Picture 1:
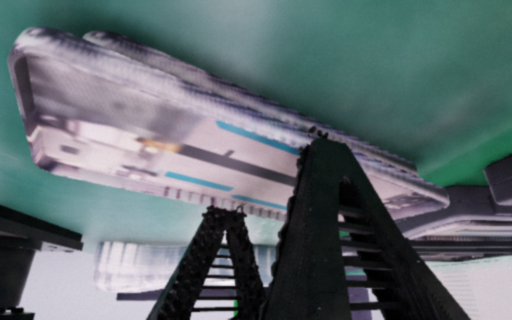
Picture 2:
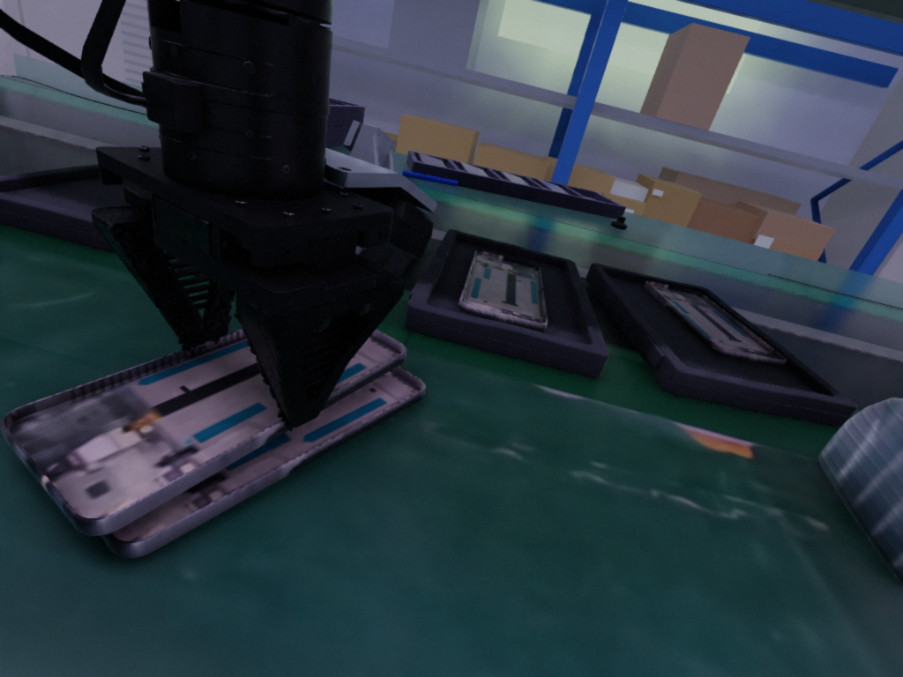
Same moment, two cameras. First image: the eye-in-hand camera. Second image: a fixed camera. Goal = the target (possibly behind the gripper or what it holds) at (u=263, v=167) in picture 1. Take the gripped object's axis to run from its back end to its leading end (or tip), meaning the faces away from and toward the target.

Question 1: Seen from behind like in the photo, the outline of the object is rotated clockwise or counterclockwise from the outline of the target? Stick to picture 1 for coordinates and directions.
counterclockwise

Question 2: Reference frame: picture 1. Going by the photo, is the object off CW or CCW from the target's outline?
It's off 3° CCW.

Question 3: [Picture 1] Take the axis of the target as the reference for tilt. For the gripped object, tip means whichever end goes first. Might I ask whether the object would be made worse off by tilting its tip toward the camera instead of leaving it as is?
No

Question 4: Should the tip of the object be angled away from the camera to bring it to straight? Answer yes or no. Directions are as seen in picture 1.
no

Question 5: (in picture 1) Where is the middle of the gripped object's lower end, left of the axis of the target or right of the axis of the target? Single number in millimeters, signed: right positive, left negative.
-0.6

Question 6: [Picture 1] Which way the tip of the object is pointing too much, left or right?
It points too much to the right.

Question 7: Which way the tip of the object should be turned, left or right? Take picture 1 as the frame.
It should be turned to the left.

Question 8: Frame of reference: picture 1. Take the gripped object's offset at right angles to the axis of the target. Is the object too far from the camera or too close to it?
Too close to the camera, by 13.0 mm.

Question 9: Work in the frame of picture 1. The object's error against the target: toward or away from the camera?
Toward
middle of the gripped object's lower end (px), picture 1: [262, 172]
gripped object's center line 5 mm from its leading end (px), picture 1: [262, 183]
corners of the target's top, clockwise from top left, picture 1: [74, 36], [426, 178], [322, 207], [60, 153]
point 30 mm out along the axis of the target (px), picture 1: [264, 228]
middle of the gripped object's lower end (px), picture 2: [247, 388]
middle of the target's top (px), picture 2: [273, 405]
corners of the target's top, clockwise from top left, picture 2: [35, 433], [348, 332], [432, 386], [119, 556]
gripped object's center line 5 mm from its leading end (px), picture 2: [247, 380]
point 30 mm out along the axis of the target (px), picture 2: [276, 355]
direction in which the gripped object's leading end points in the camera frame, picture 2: [-0.18, 0.85, 0.50]
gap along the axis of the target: 8.2 mm
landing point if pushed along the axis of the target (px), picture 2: [247, 401]
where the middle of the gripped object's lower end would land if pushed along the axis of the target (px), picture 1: [262, 156]

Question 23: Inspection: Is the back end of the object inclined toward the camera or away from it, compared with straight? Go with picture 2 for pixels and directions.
The back end is inclined 2° toward the camera.

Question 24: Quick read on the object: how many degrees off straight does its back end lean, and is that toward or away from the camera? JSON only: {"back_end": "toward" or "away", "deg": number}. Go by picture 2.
{"back_end": "toward", "deg": 2}
